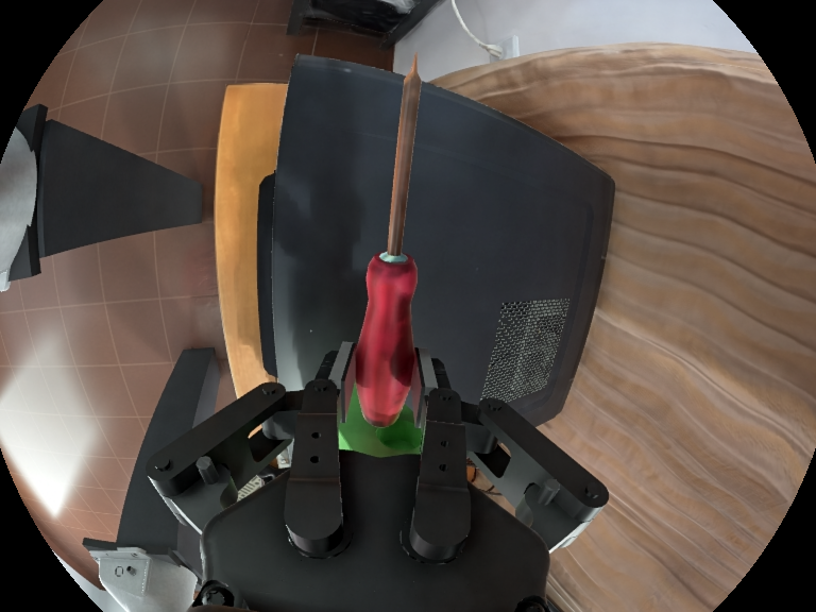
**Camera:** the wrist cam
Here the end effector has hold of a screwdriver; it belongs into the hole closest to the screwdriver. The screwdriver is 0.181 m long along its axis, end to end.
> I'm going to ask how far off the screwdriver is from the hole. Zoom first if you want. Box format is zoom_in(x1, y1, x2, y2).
zoom_in(240, 220, 490, 470)
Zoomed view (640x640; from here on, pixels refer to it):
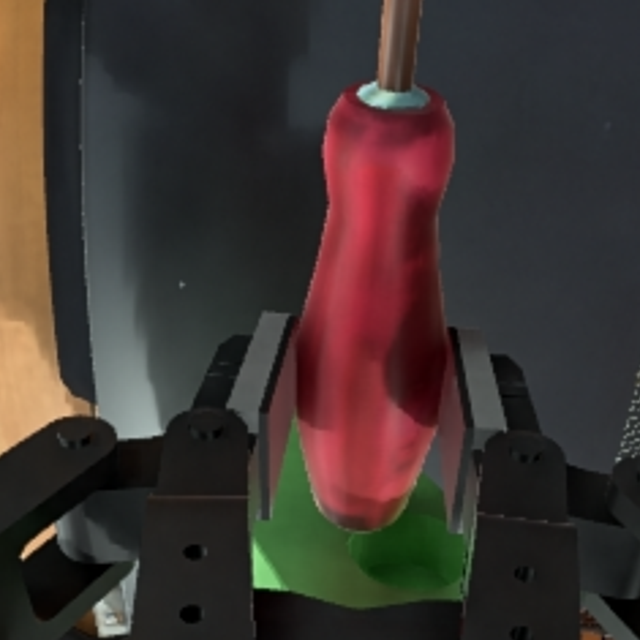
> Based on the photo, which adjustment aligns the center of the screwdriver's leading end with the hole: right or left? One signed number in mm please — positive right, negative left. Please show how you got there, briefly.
Leading end at (359, 508), hole at (410, 549)
Gap along the axis ≈ 4.8 mm
Pushed straight in, it lands at (358, 523)
Its miss has a component of 55.7 px left
Scale that way ≈ 4.36 px/mm
Offset = 55.7 / 4.36 = 12.8 mm
Answer: +12.8
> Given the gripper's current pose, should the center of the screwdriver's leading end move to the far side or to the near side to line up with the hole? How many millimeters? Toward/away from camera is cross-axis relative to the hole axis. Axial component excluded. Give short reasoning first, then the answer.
Leading end at (359, 508), hole at (410, 549)
Gap along the axis ≈ 4.8 mm
Pushed straight in, it lands at (358, 523)
Its miss has a component of 18.3 px to the far side
Scale that way ≈ 2.66 px/mm
Offset = 18.3 / 2.66 = 6.9 mm
Answer: 6.9 mm to the near side
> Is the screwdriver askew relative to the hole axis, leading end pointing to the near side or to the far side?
Far side
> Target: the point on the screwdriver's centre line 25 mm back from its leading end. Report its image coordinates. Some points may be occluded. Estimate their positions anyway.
(365, 433)
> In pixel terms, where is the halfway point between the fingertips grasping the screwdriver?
(368, 379)
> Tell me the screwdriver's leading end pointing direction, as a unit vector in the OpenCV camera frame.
[-0.11, 0.87, 0.48]
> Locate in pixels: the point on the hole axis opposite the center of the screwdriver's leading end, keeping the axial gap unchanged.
(413, 533)
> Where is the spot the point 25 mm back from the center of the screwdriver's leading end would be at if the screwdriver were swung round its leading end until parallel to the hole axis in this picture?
(369, 416)
